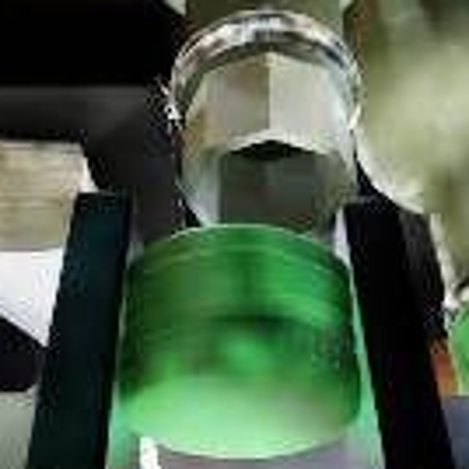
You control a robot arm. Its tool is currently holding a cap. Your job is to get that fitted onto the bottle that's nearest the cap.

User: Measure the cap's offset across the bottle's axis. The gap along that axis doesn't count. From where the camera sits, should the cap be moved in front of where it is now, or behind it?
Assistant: in front
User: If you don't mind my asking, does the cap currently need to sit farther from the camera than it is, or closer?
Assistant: closer
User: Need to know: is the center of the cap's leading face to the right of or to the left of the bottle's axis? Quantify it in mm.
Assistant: Left, 4.0 mm
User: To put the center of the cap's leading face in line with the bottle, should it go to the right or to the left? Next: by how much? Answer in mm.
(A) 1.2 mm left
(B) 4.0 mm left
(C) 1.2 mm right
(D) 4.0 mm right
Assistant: D
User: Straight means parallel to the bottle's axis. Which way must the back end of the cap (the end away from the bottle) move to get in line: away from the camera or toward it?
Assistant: Toward it
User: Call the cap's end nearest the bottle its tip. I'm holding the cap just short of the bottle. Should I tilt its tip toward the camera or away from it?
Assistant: Away from the camera.
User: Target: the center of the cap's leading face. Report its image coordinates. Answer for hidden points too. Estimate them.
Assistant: (237,281)
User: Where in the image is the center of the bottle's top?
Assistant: (270,193)
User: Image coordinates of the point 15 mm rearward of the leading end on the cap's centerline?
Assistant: (239,402)
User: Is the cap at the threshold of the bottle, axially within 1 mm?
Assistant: No
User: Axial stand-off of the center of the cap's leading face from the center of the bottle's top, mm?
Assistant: 9.4 mm
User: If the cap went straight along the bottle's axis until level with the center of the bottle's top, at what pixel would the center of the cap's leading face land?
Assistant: (237,219)
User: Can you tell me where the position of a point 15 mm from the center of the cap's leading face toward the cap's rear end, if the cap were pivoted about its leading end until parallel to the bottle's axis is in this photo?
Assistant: (239,396)
